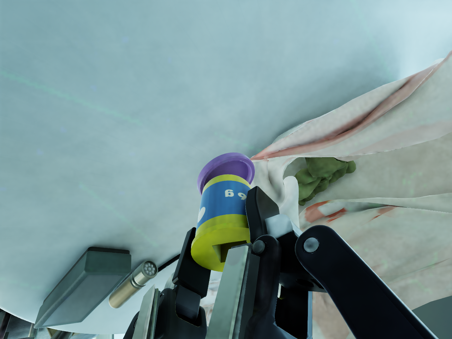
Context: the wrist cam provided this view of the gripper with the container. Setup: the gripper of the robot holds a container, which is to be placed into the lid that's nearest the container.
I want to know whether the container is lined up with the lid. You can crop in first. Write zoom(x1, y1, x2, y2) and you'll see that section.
zoom(160, 120, 300, 260)
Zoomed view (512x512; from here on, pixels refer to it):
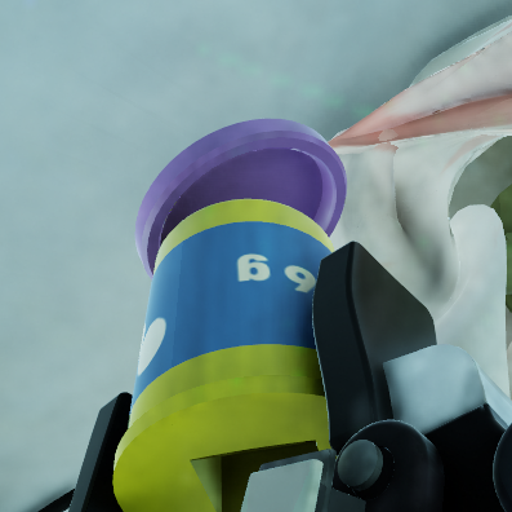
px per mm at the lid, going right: 4.4

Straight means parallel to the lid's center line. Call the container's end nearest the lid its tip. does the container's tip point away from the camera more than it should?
yes

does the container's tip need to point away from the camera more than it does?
no
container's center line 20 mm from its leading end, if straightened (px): [286, 342]
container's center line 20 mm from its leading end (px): [249, 344]

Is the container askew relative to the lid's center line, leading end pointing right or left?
right

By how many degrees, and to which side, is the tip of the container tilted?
18° to the right
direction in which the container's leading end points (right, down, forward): [-0.03, -0.61, 0.79]

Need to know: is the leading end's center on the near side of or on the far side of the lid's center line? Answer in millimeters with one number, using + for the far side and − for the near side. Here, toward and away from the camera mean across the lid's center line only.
-5.4

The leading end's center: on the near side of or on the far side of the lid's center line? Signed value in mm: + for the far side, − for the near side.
-5.4
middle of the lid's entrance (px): [250, 227]
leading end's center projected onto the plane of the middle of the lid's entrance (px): [222, 225]
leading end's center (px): [245, 267]
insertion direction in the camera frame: [-0.38, -0.62, 0.69]
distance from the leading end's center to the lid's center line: 7.5 mm
